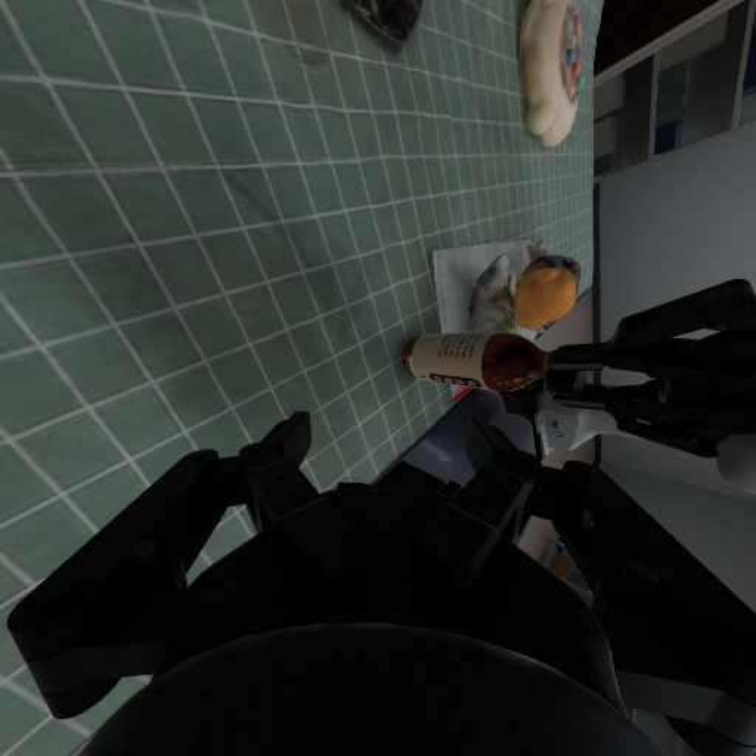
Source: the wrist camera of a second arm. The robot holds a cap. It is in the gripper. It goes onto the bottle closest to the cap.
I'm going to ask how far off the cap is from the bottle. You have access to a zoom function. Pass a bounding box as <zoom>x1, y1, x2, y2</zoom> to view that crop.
<zoom>500, 290, 650, 440</zoom>
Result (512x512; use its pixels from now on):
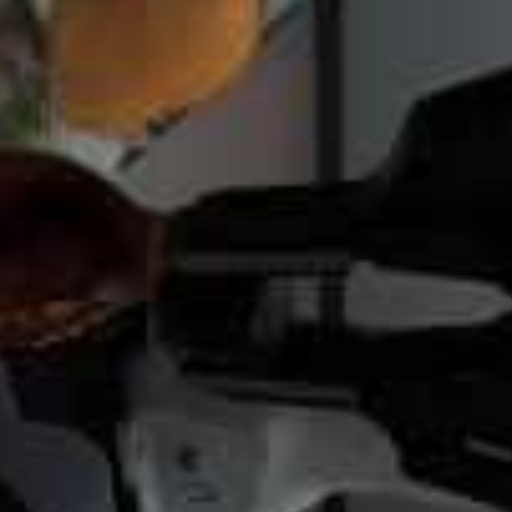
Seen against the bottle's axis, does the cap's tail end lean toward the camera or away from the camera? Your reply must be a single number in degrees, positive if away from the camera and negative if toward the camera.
-2
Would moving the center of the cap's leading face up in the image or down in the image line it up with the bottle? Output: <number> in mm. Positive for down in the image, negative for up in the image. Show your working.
Leading end at [182, 296], bottle at [161, 256]
Gap along the axis ≈ 9.7 mm
Pushed straight on, it lands at [142, 292]
Its miss has a component of 37.6 px down in the image
Scale that way ≈ 3.58 px/mm
Offset = 37.6 / 3.58 = 10.5 mm
Answer: -10.5
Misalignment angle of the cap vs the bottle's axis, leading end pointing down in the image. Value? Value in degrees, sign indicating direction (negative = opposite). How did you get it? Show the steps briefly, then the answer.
Leading end at [182, 296]
20 mm back along its center line: [272, 305]
If it were straight, that would be at [273, 304]
The difference has a component of 1.3 px down in the image
At about 3.99 px/mm, that's 1.3 / 3.99 = 0.3 mm
Its tail end leans asin(0.3 / 20) = 1° that way, so its leading end points up in the image
Answer: -1
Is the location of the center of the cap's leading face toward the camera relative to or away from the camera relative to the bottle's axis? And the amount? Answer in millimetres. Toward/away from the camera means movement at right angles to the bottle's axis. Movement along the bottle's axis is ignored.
Hard to tell from this view: probably between 19.0 mm toward and 2.0 mm toward. A closer look or another angle would help.
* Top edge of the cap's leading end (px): [191, 233]
